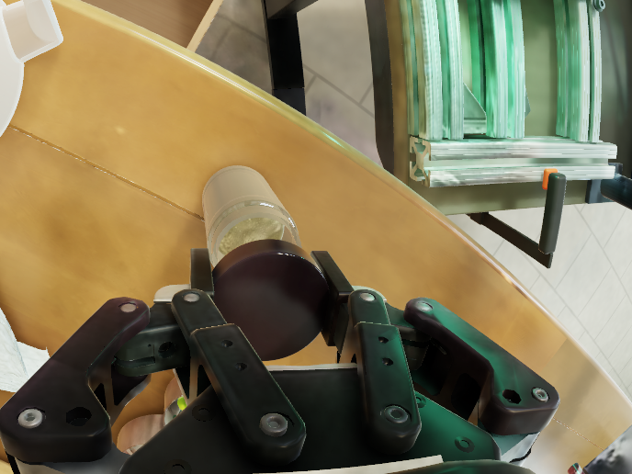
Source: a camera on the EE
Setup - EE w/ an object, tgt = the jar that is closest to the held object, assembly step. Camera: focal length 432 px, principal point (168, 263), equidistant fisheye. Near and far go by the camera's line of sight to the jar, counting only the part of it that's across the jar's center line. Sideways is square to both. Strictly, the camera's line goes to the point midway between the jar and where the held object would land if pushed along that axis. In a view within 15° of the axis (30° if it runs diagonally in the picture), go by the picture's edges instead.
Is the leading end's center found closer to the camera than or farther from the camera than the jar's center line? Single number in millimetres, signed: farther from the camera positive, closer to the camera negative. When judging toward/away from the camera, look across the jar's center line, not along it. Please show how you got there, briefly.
Leading end at (264, 294), jar at (258, 256)
Gap along the axis ≈ 27.1 mm
Pushed straight on, it lands at (254, 263)
Its miss has a component of 5.8 px farther from the camera
Scale that way ≈ 2.14 px/mm
Offset = 5.8 / 2.14 = 2.7 mm
Answer: +2.7

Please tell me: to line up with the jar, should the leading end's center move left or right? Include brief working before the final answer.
Leading end at (264, 294), jar at (258, 256)
Gap along the axis ≈ 27.1 mm
Pushed straight on, it lands at (254, 263)
Its miss has a component of 5.6 px left
Scale that way ≈ 2.36 px/mm
Offset = 5.6 / 2.36 = 2.4 mm
Answer: right
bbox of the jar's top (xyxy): [213, 213, 302, 295]
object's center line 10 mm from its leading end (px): (269, 308)
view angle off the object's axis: 31°
